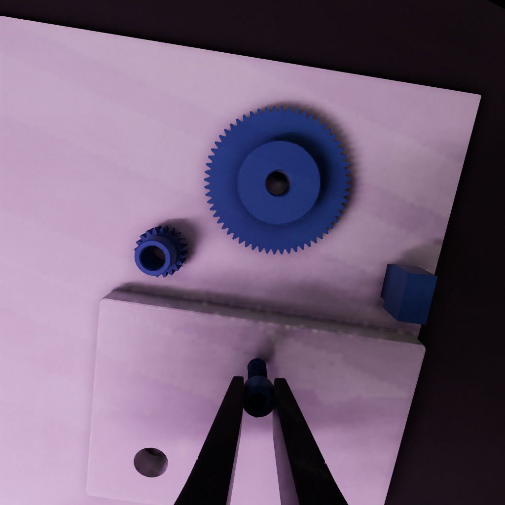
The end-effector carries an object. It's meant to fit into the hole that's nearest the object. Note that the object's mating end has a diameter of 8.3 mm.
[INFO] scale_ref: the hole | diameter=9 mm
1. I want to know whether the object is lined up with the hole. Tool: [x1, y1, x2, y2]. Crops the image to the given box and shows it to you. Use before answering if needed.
[210, 320, 310, 420]
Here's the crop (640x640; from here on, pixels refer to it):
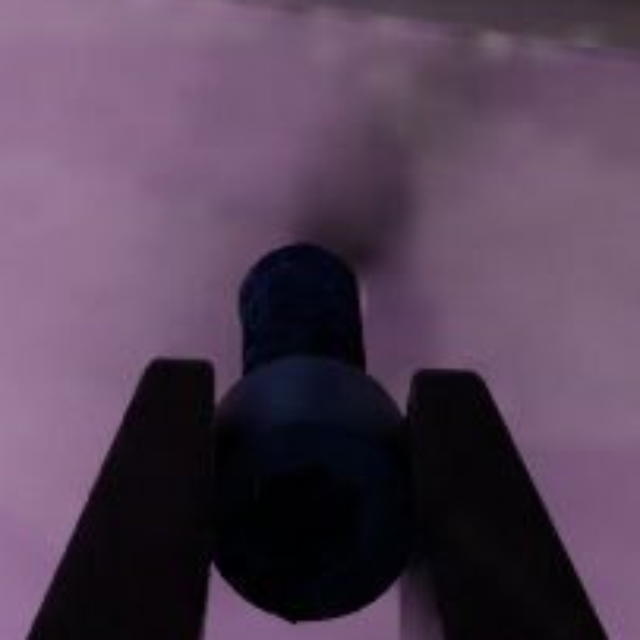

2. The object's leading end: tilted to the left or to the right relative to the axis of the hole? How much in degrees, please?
1° left

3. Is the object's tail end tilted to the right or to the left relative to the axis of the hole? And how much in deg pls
1° right

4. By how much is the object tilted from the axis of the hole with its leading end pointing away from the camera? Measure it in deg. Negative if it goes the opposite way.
3

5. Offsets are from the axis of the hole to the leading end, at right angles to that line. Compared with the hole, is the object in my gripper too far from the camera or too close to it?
It's too close to the camera.

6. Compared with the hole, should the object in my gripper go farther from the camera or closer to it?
It should go farther from the camera.
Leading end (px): [300, 295]
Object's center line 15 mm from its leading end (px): [303, 403]
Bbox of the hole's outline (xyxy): [239, 247, 363, 361]
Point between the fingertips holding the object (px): [291, 407]

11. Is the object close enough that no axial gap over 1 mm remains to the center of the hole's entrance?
No
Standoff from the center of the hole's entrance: 4.0 mm
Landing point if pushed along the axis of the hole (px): [299, 267]
